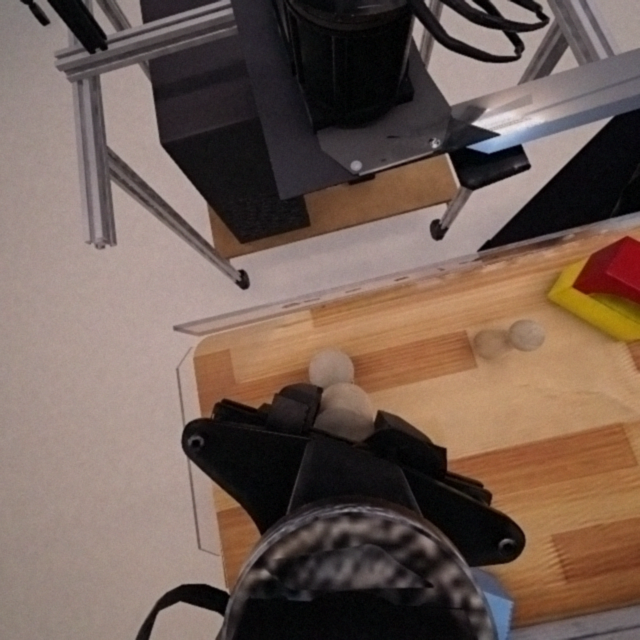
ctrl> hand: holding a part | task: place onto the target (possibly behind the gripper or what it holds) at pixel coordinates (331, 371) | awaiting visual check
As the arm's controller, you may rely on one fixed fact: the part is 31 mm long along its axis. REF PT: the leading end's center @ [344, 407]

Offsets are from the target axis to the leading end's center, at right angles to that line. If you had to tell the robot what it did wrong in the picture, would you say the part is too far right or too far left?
I'd say it's too far right.
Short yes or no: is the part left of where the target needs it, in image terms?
No
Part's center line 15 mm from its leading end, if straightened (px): [344, 409]
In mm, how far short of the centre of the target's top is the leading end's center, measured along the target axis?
Can't tell exactly from nearly end-on: probably 14 to 35 mm. A look from the side would help.
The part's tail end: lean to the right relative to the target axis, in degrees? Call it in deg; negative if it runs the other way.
-2
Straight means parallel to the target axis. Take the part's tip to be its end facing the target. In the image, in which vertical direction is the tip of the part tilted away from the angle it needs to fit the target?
Up
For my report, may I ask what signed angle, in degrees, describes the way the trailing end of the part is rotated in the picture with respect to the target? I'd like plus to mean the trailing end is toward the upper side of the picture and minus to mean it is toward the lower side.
-20°
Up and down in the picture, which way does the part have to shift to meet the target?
Up
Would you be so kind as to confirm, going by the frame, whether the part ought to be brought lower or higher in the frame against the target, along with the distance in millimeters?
Higher, 19.5 mm
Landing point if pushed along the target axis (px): [345, 403]
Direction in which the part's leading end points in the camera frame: [0.12, -0.17, 0.98]
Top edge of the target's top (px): [331, 348]
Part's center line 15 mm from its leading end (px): [343, 420]
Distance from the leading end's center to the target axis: 21.3 mm
